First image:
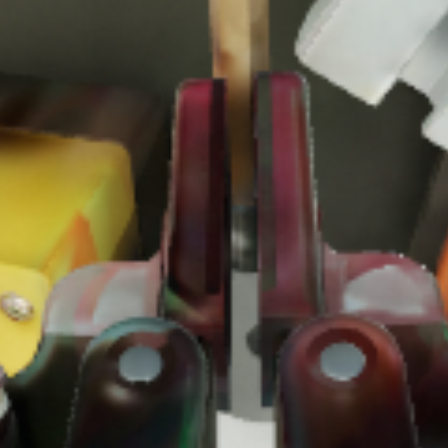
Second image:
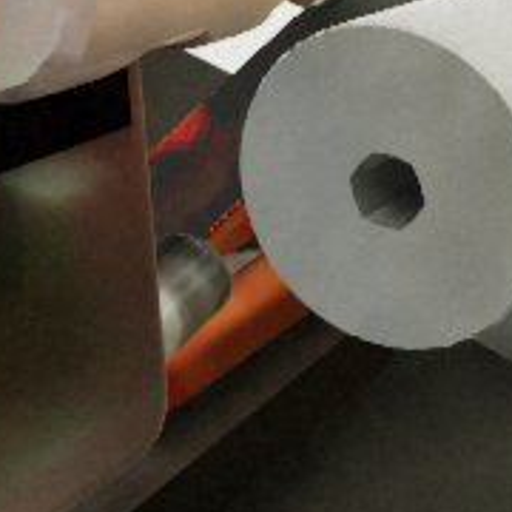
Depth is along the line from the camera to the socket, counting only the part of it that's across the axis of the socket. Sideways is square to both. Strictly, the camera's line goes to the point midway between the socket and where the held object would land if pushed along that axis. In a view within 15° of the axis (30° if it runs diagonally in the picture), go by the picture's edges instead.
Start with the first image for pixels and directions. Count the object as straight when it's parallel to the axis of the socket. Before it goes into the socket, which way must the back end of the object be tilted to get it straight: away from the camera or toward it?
The back end must be tilted 14.1° toward the camera.
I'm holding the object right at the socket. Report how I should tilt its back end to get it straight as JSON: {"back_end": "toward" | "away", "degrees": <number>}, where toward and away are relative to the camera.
{"back_end": "toward", "degrees": 14.1}
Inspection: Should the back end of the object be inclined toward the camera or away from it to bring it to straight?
The back end should be inclined 14.1° toward the camera.
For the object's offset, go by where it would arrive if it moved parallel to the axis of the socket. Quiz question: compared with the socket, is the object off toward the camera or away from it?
Toward it
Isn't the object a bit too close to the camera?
Yes
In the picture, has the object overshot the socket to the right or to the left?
It has overshot to the left.
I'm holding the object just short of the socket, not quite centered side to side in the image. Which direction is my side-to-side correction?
Rightward.
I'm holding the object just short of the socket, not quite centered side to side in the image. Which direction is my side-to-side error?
Leftward.
